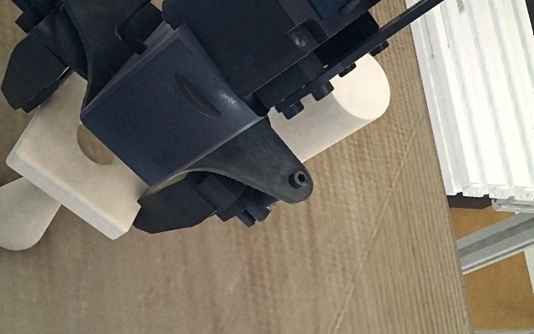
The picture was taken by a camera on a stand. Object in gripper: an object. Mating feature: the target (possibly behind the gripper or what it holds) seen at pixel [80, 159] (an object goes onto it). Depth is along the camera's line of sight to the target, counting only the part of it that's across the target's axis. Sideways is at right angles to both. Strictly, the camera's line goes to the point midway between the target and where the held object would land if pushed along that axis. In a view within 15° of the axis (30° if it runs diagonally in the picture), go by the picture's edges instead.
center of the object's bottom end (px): (89, 150)
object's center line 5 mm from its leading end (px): (96, 145)
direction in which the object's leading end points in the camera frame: [-0.56, 0.34, 0.76]
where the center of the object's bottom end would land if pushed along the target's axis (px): (88, 151)
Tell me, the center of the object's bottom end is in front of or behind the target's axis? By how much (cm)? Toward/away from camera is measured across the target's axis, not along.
0.4 cm behind
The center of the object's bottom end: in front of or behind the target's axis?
behind
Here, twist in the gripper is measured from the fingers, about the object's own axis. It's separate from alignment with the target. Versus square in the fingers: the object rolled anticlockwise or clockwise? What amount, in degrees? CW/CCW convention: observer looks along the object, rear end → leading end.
9° anticlockwise
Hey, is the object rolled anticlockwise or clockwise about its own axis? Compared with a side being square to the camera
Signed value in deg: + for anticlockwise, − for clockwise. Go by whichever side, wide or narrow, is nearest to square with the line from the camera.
18
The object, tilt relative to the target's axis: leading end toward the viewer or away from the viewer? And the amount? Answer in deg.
1° toward
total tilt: 2°
